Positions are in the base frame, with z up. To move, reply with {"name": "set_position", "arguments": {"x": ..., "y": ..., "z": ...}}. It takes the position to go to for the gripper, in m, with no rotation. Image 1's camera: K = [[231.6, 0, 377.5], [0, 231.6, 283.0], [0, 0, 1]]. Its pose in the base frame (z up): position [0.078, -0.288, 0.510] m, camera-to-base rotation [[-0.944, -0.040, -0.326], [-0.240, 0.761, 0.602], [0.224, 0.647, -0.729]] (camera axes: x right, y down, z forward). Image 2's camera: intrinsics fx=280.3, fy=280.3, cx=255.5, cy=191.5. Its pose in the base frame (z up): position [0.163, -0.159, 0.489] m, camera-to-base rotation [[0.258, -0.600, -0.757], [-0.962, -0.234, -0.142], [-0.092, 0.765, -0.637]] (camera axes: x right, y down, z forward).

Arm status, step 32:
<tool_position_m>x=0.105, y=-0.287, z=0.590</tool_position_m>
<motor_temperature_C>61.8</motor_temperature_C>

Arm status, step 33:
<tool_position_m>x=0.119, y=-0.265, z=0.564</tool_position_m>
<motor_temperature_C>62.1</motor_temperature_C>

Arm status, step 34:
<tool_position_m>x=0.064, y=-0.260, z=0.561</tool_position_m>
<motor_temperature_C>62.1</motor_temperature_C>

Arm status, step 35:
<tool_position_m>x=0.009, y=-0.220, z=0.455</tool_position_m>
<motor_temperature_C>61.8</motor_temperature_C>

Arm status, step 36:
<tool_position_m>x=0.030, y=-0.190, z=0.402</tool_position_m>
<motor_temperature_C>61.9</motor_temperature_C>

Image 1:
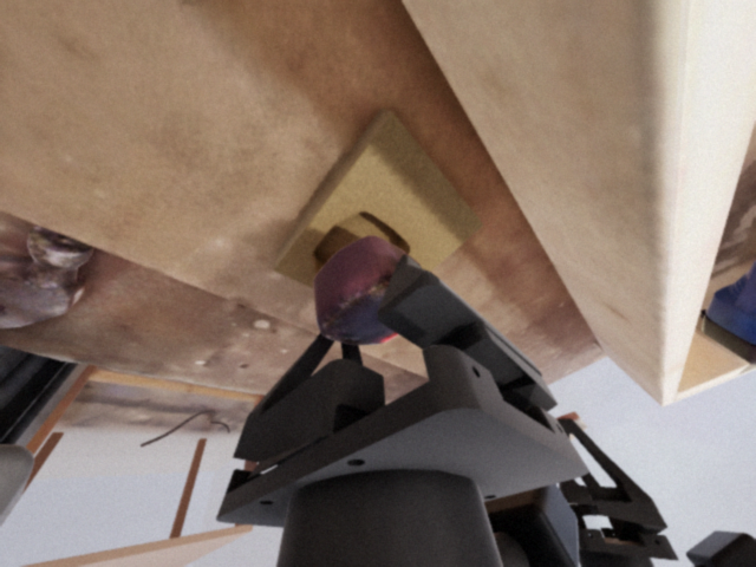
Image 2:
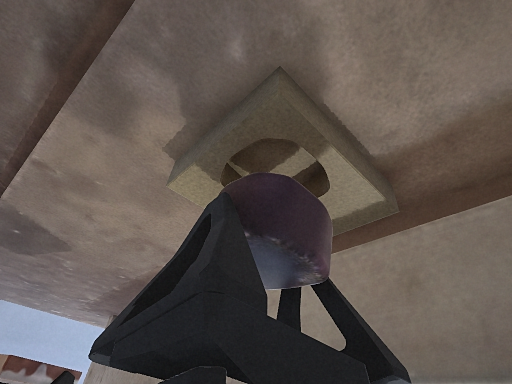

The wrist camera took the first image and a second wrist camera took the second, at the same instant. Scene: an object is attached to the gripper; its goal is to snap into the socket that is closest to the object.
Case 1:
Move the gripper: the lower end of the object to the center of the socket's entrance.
{"name": "set_position", "arguments": {"x": 0.029, "y": -0.190, "z": 0.379}}
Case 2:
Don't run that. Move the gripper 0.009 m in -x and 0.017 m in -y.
{"name": "set_position", "arguments": {"x": 0.021, "y": -0.207, "z": 0.402}}
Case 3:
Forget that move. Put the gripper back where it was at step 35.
{"name": "set_position", "arguments": {"x": 0.009, "y": -0.220, "z": 0.455}}
